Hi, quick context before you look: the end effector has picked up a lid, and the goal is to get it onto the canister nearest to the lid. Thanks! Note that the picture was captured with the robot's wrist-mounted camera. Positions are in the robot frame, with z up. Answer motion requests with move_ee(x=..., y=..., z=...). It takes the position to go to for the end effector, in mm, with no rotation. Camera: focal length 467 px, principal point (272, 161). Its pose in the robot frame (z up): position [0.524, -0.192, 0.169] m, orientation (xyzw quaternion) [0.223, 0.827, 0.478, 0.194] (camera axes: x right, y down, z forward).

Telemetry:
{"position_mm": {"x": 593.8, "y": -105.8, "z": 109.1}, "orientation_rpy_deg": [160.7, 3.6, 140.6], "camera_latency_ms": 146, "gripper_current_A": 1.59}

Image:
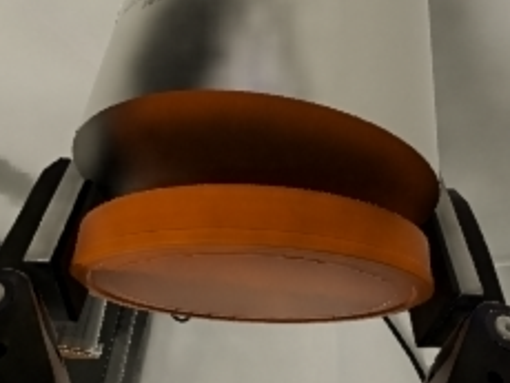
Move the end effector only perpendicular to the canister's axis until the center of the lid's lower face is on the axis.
move_ee(x=585.1, y=-119.5, z=109.1)
